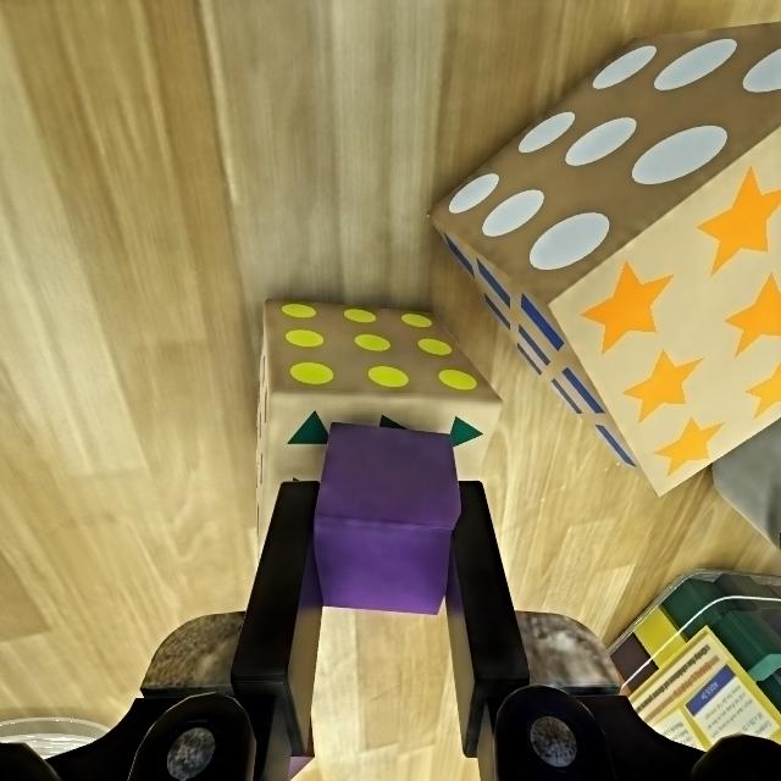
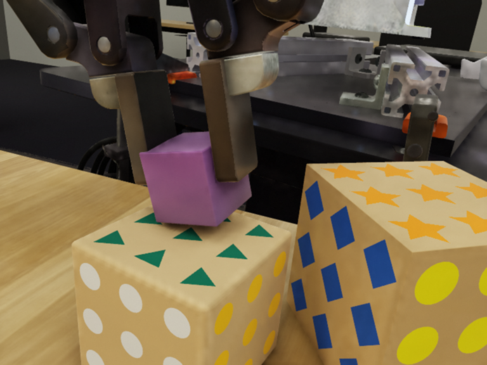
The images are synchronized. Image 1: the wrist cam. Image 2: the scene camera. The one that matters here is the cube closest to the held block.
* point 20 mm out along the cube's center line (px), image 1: [397, 558]
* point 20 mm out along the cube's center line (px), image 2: [190, 180]
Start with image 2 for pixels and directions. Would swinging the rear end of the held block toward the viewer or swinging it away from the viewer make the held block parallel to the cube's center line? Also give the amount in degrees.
toward, 4 deg
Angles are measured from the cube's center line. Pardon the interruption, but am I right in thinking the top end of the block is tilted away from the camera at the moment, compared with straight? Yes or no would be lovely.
Yes
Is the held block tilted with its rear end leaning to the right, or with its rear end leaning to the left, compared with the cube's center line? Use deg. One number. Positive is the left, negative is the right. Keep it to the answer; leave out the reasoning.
14
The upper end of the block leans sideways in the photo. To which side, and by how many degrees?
Left, 14°
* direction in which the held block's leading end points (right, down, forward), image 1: [0.01, -0.57, 0.82]
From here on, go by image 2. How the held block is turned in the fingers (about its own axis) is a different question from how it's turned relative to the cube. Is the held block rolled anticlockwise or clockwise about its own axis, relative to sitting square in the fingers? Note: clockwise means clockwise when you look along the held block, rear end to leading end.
clockwise
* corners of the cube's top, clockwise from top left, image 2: [69, 240], [178, 190], [293, 230], [205, 308]
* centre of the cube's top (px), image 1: [377, 491]
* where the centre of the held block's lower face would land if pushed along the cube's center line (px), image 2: [204, 222]
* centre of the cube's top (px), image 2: [188, 235]
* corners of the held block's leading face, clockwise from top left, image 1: [331, 420], [451, 432], [430, 515], [325, 505]
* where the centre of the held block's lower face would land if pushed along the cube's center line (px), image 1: [379, 456]
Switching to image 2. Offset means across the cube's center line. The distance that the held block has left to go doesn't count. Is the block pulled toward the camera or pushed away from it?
pushed
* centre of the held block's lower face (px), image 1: [384, 471]
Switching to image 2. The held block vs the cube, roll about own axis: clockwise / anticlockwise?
anticlockwise
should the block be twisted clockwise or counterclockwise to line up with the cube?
clockwise
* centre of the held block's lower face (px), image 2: [205, 209]
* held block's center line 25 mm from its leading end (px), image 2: [191, 141]
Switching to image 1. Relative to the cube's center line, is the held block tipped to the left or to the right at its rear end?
left
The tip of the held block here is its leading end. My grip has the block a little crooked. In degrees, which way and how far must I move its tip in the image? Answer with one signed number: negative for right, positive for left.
14°
